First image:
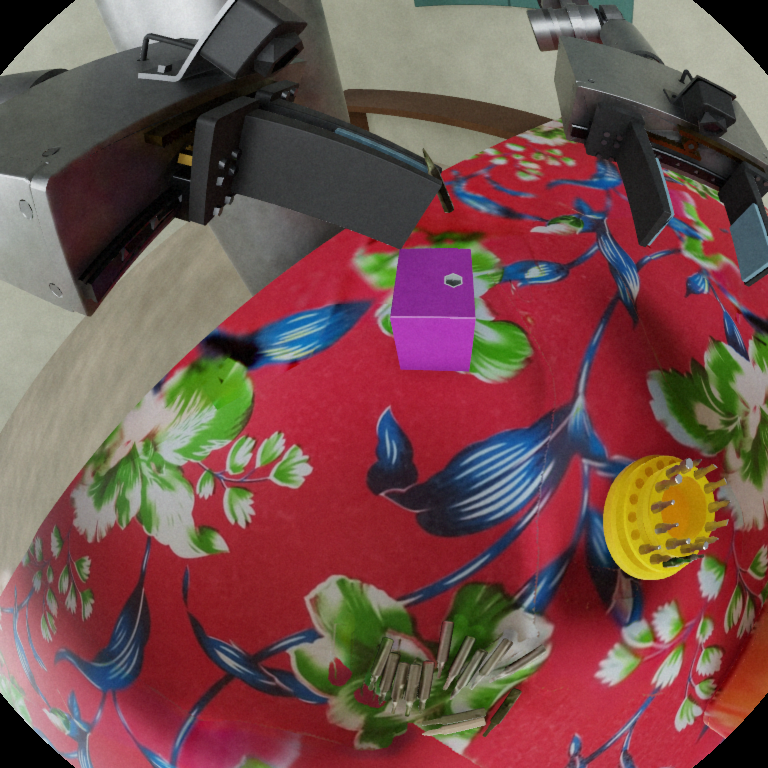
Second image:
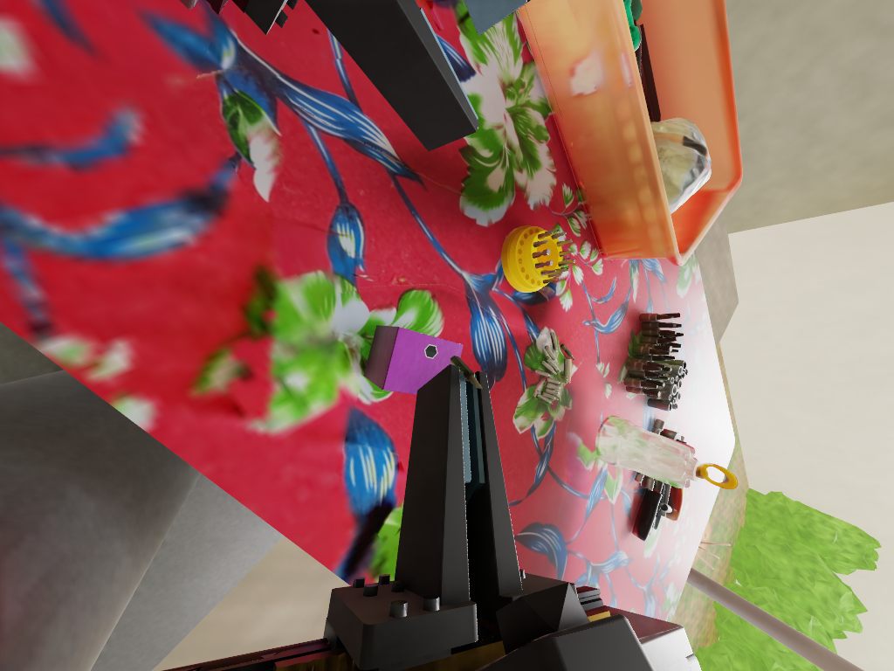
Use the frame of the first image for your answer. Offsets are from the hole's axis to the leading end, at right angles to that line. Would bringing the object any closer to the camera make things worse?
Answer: No
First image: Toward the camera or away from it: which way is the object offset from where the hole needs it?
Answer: Away
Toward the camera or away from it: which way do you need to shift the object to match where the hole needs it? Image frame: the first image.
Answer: Toward
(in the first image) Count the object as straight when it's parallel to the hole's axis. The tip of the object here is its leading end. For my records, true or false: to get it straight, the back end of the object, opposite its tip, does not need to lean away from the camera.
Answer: True
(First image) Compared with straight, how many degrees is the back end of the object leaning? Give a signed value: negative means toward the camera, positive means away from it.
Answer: +5°
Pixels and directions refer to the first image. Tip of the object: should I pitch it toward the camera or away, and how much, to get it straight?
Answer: Away, 5°
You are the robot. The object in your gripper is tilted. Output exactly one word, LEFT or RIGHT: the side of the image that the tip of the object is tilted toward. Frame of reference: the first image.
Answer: RIGHT
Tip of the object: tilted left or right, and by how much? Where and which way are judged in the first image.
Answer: Right by 18°
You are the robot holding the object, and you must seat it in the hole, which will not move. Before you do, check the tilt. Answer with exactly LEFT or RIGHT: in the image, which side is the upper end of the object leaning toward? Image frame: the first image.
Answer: LEFT
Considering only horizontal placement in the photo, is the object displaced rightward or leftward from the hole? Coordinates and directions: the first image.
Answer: It's displaced leftward.
